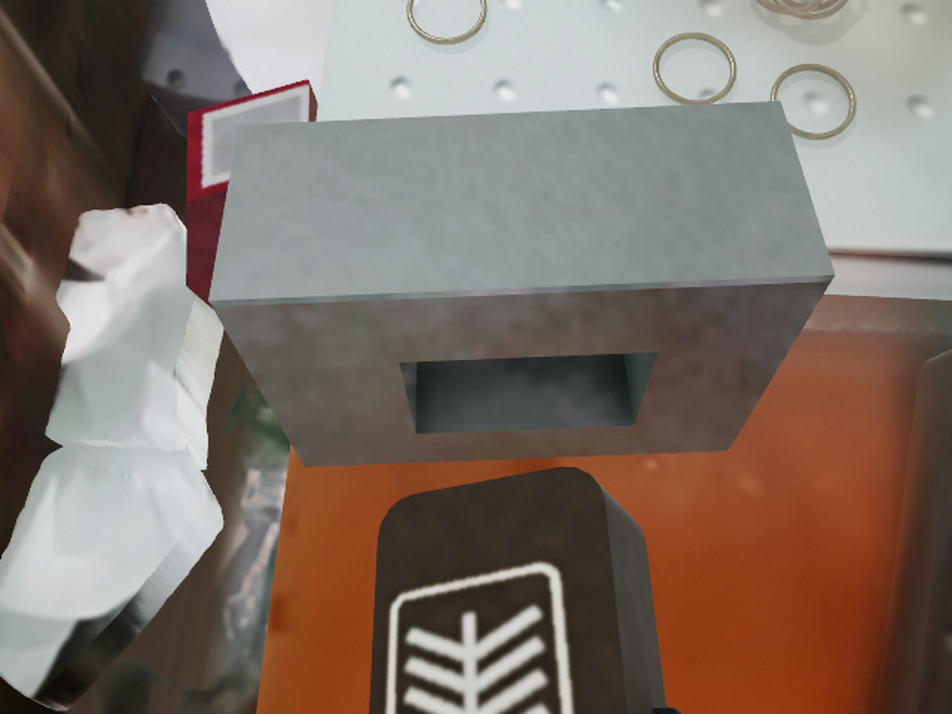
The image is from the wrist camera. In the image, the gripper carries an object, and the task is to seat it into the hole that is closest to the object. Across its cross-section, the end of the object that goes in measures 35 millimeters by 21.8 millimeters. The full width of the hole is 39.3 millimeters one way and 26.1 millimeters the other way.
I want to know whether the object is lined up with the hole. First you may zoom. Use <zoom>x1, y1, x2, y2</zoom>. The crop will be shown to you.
<zoom>230, 154, 790, 714</zoom>
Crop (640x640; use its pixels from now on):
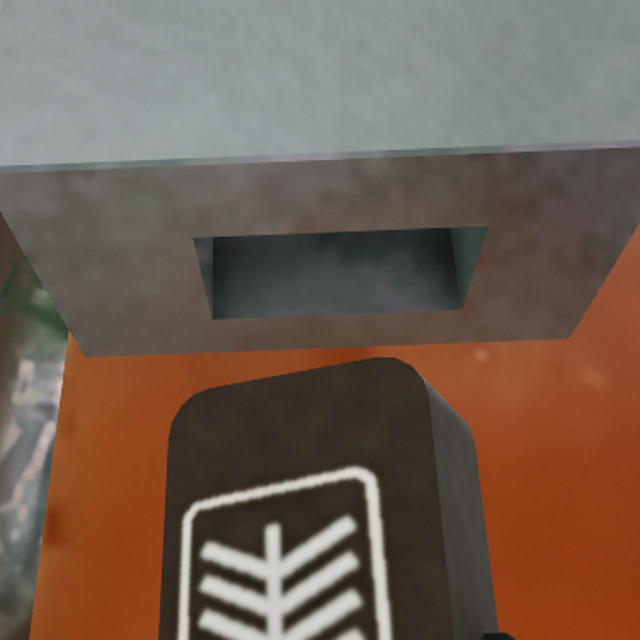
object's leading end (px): [322, 397]
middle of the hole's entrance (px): [338, 276]
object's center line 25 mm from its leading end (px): [333, 595]
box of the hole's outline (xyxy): [192, 225, 489, 319]
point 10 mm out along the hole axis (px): [342, 340]
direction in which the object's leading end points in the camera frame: [-0.03, -0.88, 0.48]
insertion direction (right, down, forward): [-0.03, -0.86, 0.50]
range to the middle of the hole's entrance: 13.2 cm
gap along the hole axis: 18.2 mm
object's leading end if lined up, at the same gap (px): [346, 396]
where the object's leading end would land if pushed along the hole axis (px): [316, 277]
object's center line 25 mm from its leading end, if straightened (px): [332, 594]
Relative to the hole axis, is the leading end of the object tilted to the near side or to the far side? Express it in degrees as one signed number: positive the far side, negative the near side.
-1.4
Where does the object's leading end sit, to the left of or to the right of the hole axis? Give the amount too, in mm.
left, 3.2 mm
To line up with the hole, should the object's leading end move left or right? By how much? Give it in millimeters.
right, 3.2 mm
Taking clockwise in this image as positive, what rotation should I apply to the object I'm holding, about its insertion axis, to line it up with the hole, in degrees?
+22.8°
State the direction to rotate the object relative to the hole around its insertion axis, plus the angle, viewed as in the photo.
clockwise, 22.8°
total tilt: 1.4 deg
